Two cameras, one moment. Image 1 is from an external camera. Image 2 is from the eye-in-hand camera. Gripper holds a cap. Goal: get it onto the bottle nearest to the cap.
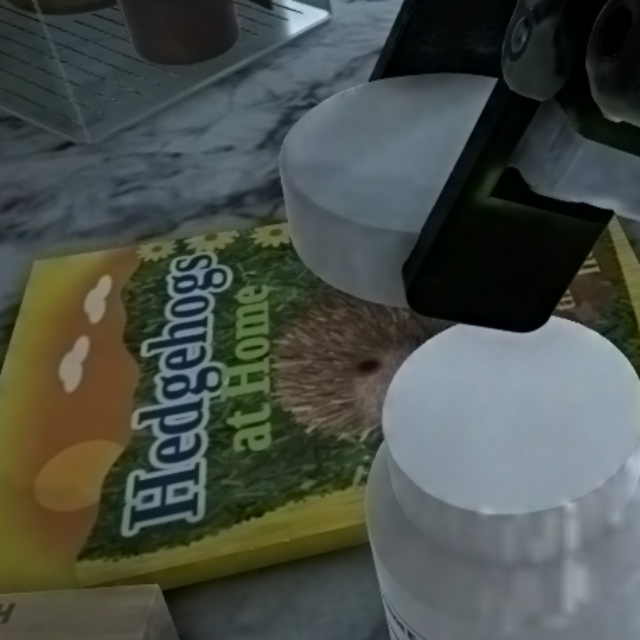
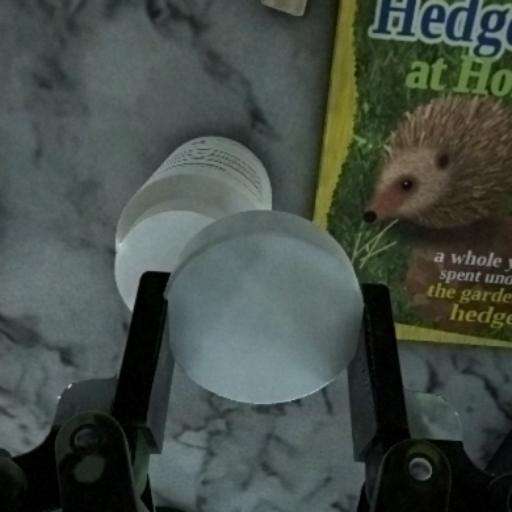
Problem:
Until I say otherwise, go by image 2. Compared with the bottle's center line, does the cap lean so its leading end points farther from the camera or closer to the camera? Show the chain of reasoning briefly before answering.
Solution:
If it were straight, the cap would be seen about 27° from end-on
It's seen about 30° from end-on
Its back end leans 30 - 27 = 3° farther from the camera, so its leading end points closer to the camera
Answer: closer

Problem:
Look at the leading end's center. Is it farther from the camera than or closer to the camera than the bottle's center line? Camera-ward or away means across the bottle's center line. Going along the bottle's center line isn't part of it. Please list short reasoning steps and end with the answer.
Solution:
Image 2: leading end at (263, 299), bottle at (185, 278)
Image 1: leading end at (442, 211), bottle at (514, 402)
Let g be the gap along the axis, d the offset away from image 2's camera, and s the offset to the right in image 2
s ≈ 21.9 mm
In image 2 it looks -1.8 mm out along the axis: 0.45 g + 0.88 d - 0.15 s = -1.8
In image 1 it looks 30.7 mm out along the axis: 0.66 g + 0.03 d + 0.75 s = 30.7
Solving: g = 22.1 mm, d = -9.6 mm
Answer: closer

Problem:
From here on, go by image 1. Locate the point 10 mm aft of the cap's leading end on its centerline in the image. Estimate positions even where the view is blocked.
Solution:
(440, 158)

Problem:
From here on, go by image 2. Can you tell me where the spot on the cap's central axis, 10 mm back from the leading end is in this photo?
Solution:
(263, 321)

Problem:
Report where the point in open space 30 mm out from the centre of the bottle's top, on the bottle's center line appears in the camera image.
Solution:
(166, 330)

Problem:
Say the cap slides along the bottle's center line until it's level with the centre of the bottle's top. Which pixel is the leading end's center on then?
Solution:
(264, 265)

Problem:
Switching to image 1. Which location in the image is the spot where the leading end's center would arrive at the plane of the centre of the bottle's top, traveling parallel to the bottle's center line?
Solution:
(452, 311)
